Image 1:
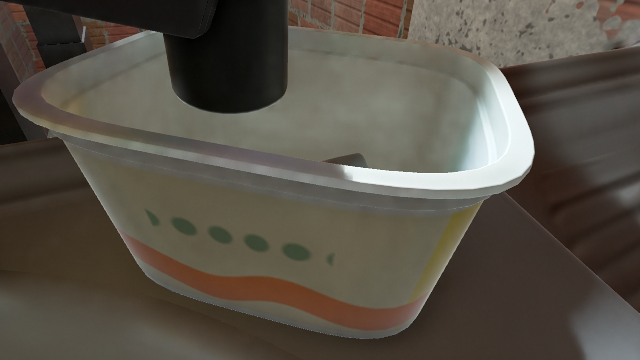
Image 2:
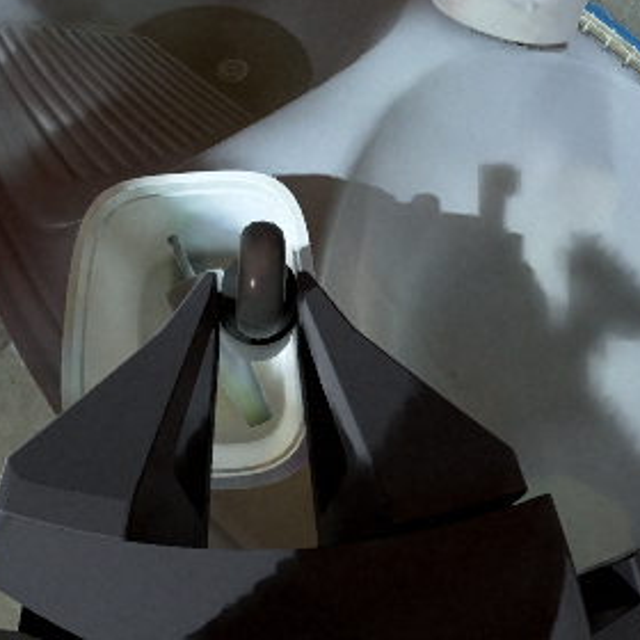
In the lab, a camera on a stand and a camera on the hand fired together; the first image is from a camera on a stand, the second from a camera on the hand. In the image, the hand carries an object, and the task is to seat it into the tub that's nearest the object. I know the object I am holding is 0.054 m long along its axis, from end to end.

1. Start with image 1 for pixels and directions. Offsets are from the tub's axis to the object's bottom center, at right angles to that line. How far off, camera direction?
20.3 mm too close to the camera.

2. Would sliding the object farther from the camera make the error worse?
No

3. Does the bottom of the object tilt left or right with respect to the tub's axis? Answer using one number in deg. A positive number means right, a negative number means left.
-2

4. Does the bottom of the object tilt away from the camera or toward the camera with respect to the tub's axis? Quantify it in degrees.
Away, 5°

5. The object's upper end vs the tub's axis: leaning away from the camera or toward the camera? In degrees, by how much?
Toward, 5°

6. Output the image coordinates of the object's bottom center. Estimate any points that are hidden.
(231, 86)

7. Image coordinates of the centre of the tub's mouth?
(289, 69)

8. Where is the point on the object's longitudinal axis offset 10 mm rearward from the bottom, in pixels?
(228, 39)

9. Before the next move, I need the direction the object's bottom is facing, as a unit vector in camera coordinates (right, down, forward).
[-0.10, 0.74, 0.67]

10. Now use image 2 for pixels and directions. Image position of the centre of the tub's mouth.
(183, 317)

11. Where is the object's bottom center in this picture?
(255, 326)

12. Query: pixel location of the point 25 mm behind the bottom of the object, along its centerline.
(258, 299)

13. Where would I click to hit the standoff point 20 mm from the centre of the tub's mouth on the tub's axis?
(169, 301)

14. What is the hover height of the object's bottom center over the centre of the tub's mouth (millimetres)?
3.7 mm

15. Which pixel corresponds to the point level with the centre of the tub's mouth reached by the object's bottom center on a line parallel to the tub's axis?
(256, 328)

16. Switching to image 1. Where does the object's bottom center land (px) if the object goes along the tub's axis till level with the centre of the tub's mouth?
(233, 102)
